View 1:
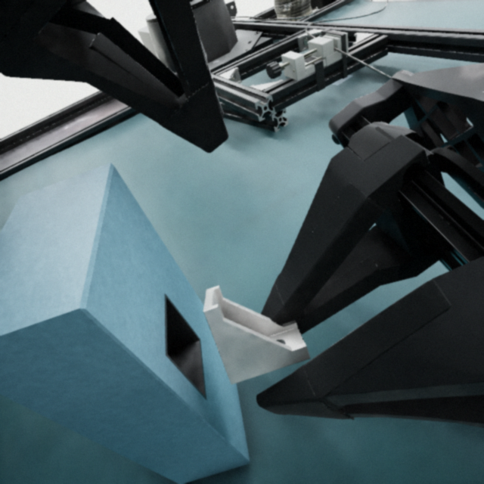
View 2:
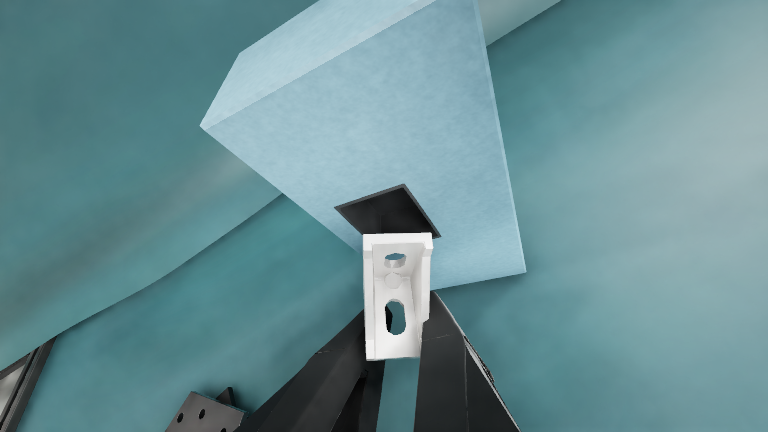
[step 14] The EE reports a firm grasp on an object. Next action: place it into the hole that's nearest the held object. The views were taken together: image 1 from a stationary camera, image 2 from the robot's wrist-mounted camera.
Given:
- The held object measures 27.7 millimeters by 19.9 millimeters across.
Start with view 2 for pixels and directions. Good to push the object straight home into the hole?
No. Roll the object 28° anticlockwise, as seen from its tail end. Then push it straight in.
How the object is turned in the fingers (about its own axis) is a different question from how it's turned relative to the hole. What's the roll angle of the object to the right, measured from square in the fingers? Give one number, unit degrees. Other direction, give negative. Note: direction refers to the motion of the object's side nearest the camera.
+29
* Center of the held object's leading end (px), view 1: (217, 334)
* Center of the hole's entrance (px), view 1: (186, 346)
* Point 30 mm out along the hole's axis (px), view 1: (267, 319)
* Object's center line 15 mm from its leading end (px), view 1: (258, 321)
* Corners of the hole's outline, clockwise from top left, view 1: (166, 295), (199, 339), (205, 396), (167, 356)
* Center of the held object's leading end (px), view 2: (393, 255)
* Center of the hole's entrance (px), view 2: (391, 223)
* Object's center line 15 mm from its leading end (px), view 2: (397, 303)
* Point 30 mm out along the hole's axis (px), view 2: (395, 314)
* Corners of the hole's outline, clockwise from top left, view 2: (336, 209), (405, 186), (438, 235), (381, 250)
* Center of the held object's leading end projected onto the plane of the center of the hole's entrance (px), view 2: (392, 222)
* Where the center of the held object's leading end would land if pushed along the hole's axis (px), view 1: (185, 345)
